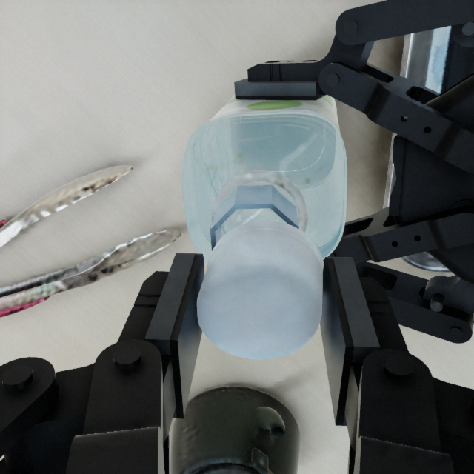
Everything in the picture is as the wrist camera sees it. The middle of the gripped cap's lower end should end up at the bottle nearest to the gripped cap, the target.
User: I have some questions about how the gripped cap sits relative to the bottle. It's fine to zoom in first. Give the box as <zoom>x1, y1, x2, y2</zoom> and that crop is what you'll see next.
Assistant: <zoom>200, 150, 390, 340</zoom>
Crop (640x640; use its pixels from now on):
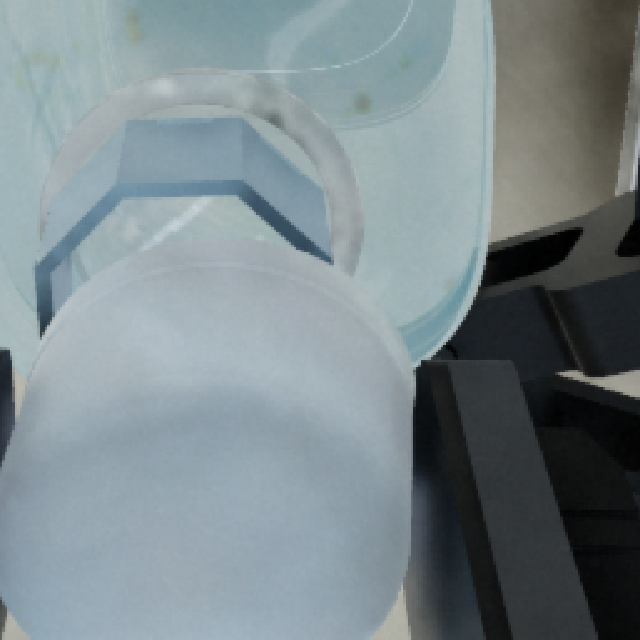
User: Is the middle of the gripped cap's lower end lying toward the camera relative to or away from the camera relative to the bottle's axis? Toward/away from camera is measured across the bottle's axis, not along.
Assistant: Away
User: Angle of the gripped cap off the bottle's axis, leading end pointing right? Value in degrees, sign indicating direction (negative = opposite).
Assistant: 0
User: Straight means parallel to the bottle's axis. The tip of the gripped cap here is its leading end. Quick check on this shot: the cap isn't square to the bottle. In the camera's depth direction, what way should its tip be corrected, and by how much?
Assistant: Away from the camera, 8°
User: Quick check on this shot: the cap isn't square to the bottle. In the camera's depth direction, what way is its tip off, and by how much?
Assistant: Toward the camera, 8°
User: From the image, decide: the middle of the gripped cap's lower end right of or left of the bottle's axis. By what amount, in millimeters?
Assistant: Right, 3.1 mm
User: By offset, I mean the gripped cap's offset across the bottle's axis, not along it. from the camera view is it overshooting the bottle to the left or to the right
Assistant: to the right
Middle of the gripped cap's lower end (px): (221, 400)
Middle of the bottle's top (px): (186, 320)
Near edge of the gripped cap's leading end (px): (226, 234)
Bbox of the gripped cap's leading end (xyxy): [30, 235, 415, 546]
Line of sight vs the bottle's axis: 25°
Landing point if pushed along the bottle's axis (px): (221, 358)
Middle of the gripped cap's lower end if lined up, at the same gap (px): (184, 360)
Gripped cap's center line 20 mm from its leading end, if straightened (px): (221, 531)
